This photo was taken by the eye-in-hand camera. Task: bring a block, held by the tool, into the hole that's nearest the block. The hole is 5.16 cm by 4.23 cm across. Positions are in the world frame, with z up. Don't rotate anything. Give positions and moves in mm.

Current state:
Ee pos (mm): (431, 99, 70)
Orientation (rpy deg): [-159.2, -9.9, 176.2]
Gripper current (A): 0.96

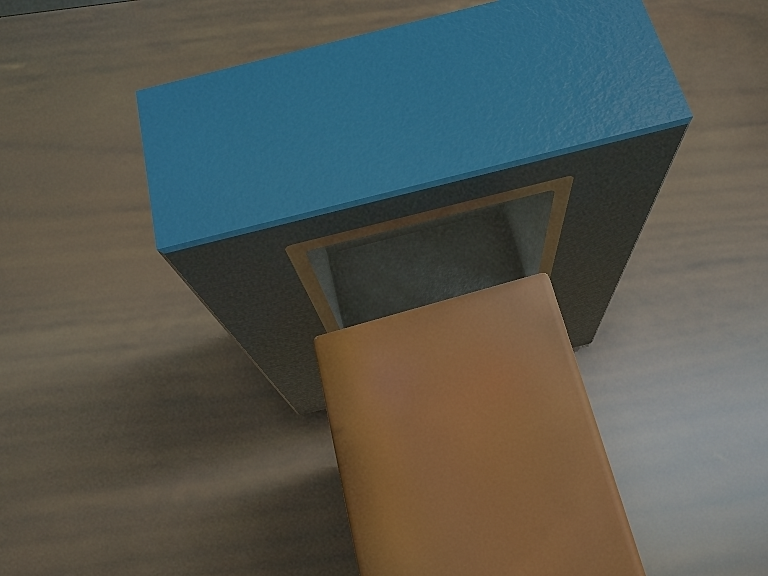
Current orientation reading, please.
[-159.2, -9.9, 176.2]

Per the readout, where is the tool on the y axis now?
99
